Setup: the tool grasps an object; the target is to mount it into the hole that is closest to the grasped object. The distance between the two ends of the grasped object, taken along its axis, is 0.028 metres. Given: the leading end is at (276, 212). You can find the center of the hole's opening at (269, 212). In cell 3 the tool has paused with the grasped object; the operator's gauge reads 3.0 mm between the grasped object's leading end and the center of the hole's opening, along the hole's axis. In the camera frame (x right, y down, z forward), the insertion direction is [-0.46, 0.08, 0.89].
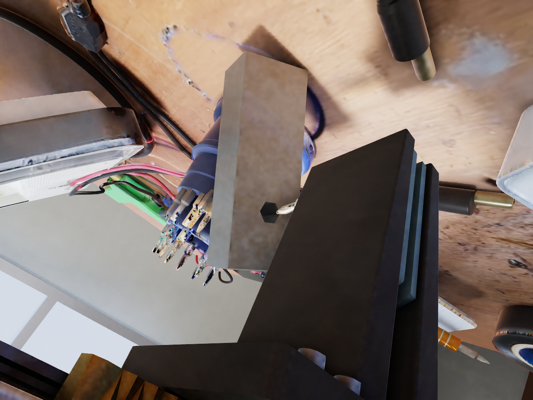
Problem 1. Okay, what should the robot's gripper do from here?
Tilt the object's rear end 10.0 degrees down in the image and 19.5 degrees toward the camera, pivoting on its leading end. Then push it straight in.
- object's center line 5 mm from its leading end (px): (287, 208)
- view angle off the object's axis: 49.1 degrees
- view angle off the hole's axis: 27.8 degrees
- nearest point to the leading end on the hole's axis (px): (274, 212)
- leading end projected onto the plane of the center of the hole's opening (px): (272, 213)
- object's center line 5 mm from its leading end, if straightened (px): (284, 211)
